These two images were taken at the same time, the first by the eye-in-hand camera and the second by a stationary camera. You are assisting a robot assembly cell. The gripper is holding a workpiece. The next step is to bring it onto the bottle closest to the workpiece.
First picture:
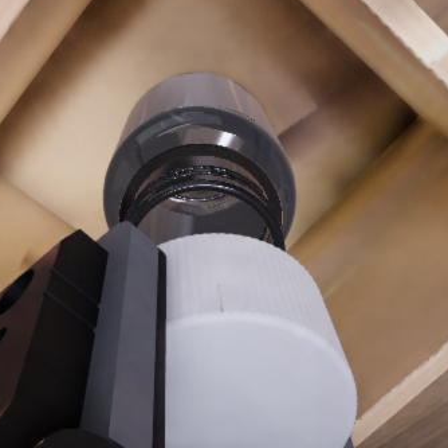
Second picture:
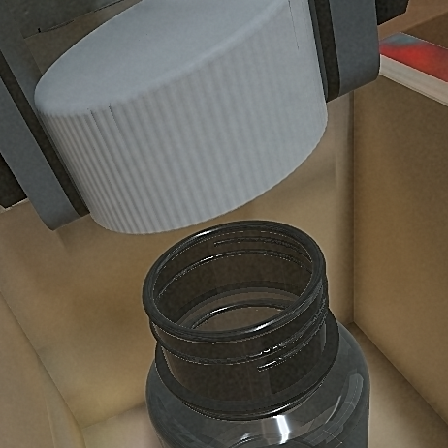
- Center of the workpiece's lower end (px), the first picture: (210, 332)
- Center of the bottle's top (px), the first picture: (202, 260)
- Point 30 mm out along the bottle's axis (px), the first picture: (206, 357)
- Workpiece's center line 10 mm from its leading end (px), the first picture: (215, 378)
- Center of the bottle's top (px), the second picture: (228, 272)
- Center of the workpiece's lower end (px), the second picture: (198, 156)
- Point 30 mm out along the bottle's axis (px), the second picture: (194, 108)
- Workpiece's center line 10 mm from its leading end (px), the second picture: (175, 92)
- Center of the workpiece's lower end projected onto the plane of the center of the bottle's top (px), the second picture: (223, 274)
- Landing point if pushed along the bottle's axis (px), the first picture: (206, 263)
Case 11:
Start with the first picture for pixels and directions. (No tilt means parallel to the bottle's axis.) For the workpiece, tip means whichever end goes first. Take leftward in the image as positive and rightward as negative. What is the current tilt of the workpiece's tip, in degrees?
3°
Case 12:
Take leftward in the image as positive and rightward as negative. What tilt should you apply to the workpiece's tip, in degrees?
-3°
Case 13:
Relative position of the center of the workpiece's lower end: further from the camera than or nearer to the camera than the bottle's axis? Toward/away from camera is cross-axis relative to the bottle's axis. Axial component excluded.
Further
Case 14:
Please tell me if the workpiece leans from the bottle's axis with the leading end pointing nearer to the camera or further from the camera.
Nearer
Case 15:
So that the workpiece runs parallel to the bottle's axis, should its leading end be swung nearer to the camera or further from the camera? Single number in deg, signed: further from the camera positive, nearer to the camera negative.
6
